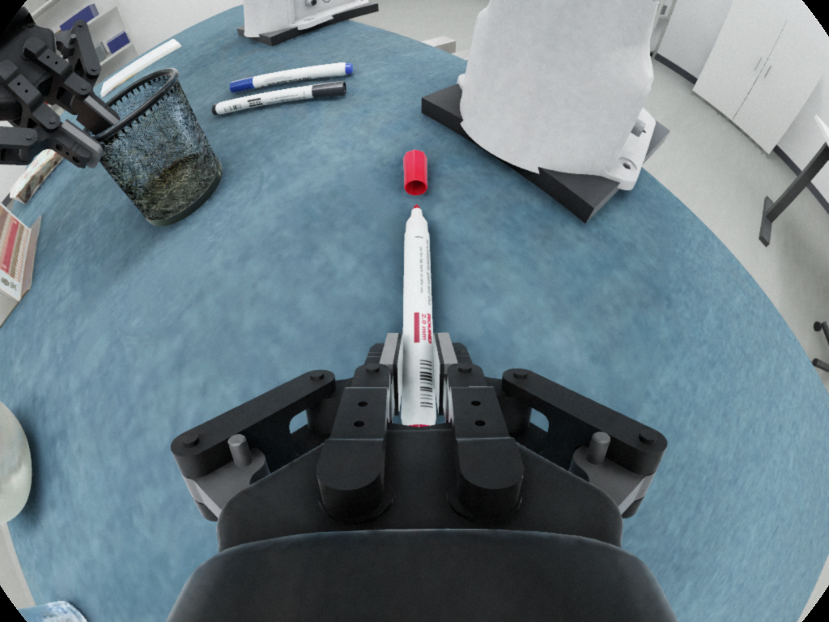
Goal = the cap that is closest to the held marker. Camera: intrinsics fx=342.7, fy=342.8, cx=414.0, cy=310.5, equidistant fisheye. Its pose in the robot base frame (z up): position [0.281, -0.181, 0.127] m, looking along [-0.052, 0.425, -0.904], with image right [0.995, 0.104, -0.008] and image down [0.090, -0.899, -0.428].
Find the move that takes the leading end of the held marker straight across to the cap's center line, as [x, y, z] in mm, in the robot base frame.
[-0.1, 0.0, 0.0]

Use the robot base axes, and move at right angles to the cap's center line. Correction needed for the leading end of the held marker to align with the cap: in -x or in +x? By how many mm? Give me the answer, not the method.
-x, 0.1 mm

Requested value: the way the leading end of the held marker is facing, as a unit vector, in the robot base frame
[-0.11, 0.99, -0.07]

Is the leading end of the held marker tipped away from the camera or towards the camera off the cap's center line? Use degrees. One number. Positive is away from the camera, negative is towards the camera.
4.3
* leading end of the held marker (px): (416, 205)
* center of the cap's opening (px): (415, 187)
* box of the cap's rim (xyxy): [405, 180, 425, 194]
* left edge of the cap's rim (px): (405, 188)
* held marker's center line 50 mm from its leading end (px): (417, 267)
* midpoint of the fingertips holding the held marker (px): (418, 358)
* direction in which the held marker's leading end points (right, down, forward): [0.00, -0.87, 0.49]
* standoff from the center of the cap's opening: 16.1 mm
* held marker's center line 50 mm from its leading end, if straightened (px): (418, 271)
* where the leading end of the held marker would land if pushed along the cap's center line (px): (416, 187)
